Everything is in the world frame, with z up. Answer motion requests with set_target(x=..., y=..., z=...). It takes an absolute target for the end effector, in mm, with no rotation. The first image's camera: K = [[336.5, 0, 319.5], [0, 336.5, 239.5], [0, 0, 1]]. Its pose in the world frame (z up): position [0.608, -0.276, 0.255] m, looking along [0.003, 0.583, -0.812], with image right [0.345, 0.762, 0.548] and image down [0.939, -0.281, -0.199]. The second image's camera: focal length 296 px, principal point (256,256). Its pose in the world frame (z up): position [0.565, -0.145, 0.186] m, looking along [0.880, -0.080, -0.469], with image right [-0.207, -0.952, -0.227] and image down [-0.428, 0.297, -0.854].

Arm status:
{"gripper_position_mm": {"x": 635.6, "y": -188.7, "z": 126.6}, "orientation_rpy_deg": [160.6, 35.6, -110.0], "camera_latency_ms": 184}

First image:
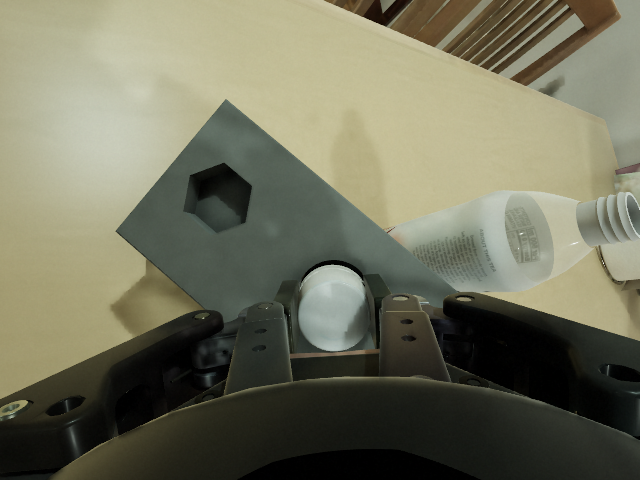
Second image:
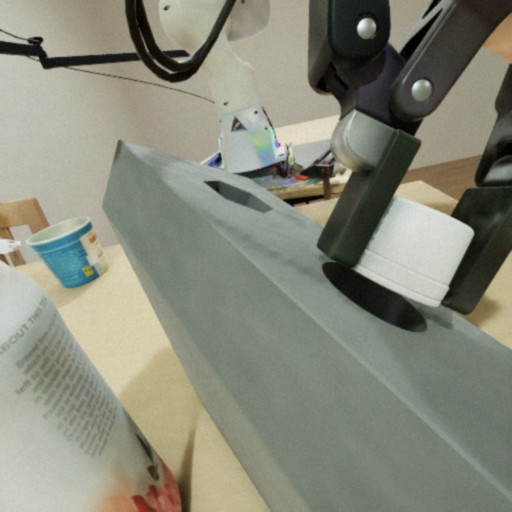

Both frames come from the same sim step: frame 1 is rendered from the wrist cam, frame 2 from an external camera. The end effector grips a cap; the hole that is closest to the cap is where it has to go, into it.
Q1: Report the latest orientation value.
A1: [160.6, 35.6, -110.0]
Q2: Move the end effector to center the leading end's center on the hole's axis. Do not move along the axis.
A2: set_target(x=635.9, y=-188.4, z=126.9)
